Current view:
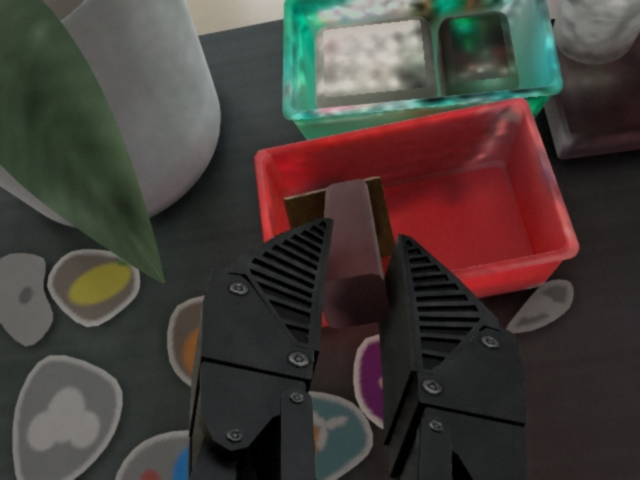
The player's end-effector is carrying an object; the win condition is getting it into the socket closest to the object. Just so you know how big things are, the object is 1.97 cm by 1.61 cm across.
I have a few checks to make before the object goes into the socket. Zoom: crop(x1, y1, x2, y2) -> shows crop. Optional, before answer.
crop(250, 120, 440, 310)
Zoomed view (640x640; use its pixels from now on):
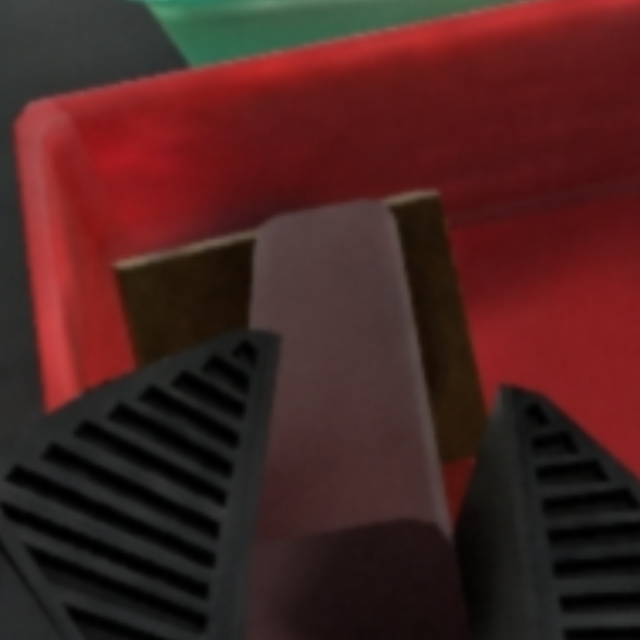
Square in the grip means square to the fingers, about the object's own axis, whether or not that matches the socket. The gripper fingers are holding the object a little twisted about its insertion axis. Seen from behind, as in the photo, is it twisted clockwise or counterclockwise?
Counterclockwise
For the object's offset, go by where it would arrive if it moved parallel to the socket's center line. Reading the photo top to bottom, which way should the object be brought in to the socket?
Toward the bottom
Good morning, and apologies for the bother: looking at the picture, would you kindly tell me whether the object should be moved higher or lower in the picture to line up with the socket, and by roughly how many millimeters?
Lower, by 12.1 mm
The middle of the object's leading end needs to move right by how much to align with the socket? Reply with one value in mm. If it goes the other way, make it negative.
3.5
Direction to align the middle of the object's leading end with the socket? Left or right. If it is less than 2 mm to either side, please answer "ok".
right
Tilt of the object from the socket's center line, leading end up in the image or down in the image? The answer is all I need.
up
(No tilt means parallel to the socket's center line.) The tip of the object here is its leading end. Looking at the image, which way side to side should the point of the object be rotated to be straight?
Left
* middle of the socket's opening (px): [349, 347]
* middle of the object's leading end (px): [330, 262]
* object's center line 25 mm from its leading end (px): [334, 317]
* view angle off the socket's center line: 10.2 deg
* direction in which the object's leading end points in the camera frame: [0.03, -0.34, 0.94]
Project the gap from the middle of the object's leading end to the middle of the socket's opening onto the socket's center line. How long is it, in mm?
Can't tell exactly from nearly end-on: roughly 0 to 27 mm. A side view would help.
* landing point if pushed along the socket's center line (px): [325, 261]
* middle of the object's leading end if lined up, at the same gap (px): [355, 349]
